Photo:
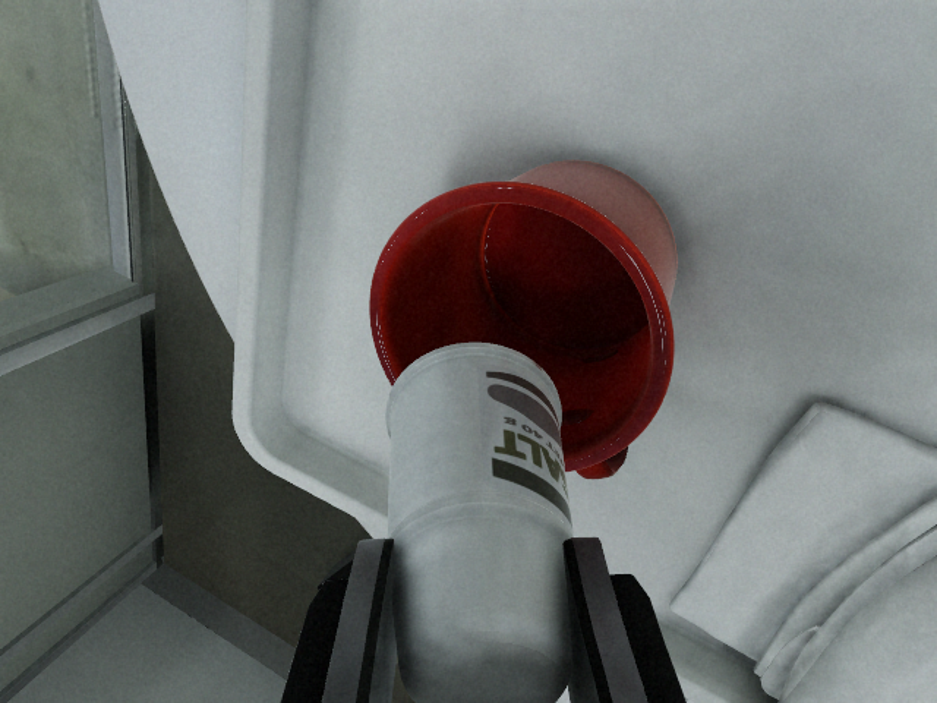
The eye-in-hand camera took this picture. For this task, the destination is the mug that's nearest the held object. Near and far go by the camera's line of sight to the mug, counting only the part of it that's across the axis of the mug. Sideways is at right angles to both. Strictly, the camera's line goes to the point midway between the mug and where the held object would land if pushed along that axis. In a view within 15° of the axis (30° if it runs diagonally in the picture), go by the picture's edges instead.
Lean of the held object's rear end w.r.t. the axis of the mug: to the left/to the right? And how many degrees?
Right, 22 degrees

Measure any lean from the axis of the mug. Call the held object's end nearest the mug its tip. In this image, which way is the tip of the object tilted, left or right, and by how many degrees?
Left, 22 degrees

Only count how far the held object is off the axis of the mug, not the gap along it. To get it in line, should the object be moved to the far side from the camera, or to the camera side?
To the camera side, 8.5 mm.
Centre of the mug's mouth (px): (503,344)
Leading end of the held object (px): (473,416)
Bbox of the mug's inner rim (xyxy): [378, 201, 653, 463]
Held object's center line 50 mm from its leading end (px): (478,579)
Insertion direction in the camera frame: [0.39, -0.43, 0.82]
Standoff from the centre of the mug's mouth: 23.4 mm
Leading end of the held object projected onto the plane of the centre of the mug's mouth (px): (503,375)
